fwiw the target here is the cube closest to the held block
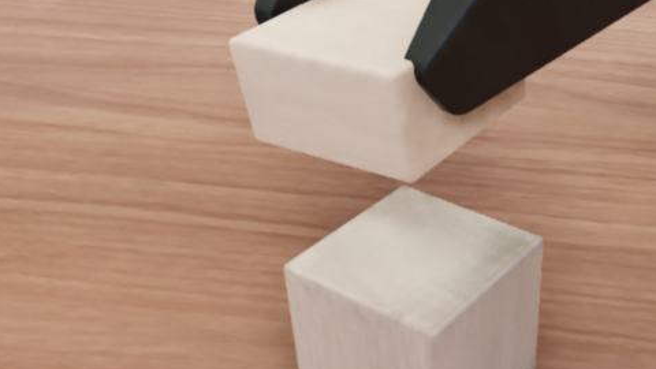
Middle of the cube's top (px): (417, 249)
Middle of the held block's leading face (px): (394, 118)
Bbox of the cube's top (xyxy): [279, 181, 546, 335]
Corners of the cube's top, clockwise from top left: (279, 263), (404, 181), (546, 236), (432, 335)
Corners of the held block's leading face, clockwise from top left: (253, 141), (379, 65), (528, 97), (412, 186)
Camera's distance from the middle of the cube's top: 14.3 cm
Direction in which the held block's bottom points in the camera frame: [0.06, 0.81, 0.58]
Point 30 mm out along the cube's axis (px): (408, 68)
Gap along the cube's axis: 19.3 mm
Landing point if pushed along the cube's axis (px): (400, 227)
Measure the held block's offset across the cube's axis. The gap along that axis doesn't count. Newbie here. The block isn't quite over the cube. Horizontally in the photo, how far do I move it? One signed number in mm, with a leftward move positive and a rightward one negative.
-2.3 mm
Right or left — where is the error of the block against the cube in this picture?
Left
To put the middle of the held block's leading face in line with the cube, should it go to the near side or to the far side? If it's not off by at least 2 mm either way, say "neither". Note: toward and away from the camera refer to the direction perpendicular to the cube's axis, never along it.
Near side
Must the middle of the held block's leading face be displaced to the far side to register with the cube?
No
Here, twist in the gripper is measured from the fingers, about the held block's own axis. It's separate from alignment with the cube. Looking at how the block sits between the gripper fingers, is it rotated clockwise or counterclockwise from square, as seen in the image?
Counterclockwise
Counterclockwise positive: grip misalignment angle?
+10°
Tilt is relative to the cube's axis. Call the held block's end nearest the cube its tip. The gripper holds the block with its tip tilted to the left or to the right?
The tip is tilted to the right.
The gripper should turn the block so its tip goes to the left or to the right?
So the tip goes to the left.
